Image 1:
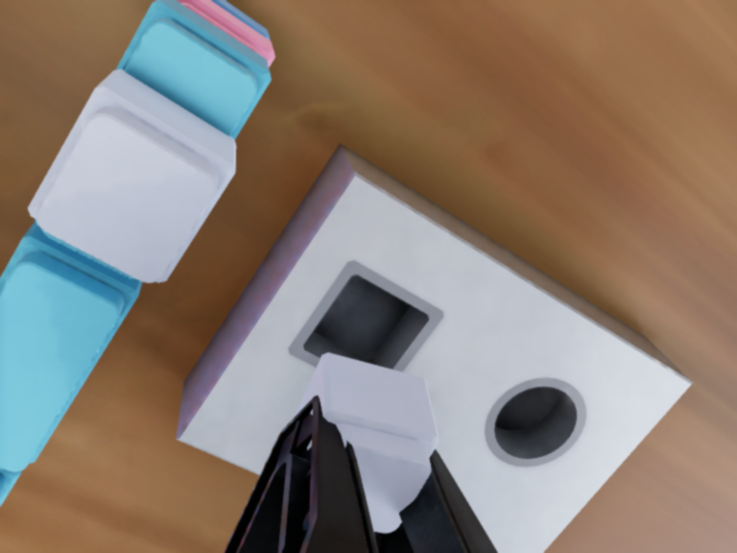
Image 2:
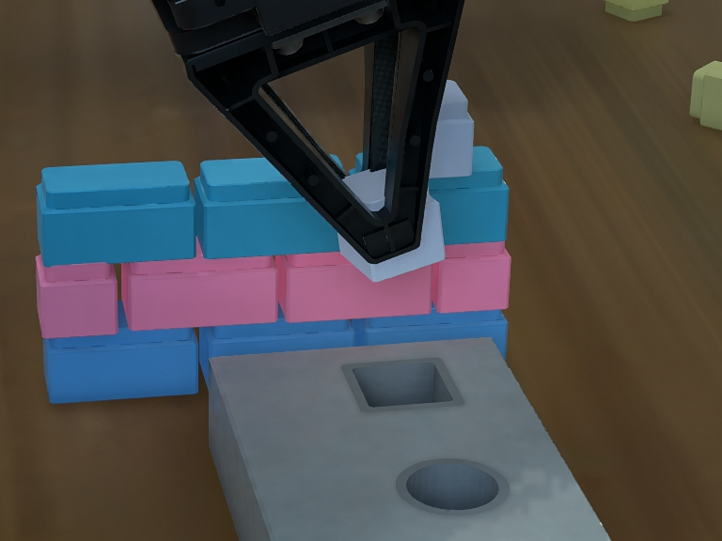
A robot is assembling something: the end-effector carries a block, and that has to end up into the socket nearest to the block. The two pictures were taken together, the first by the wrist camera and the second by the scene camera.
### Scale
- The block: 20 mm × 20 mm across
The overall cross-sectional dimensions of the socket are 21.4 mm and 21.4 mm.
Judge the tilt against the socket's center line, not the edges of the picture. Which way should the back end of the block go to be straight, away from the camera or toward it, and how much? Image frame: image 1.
Toward the camera, 7 degrees.

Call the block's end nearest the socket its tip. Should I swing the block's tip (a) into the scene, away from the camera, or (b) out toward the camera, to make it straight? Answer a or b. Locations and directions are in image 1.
a

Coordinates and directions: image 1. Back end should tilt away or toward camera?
toward

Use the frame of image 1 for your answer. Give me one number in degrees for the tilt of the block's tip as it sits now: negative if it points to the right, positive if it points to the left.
-6°

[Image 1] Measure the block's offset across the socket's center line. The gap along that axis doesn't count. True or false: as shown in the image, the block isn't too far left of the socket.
False

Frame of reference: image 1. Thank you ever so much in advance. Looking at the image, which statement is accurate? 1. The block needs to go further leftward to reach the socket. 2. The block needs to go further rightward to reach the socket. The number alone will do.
2

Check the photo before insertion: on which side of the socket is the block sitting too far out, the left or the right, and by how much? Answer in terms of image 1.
The left, 6 mm

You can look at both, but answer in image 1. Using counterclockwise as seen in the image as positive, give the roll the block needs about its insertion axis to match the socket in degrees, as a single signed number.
-13

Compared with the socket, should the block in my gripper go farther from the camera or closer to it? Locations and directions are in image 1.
It should go farther from the camera.

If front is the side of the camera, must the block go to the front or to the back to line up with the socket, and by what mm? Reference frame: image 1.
To the back, 4 mm.
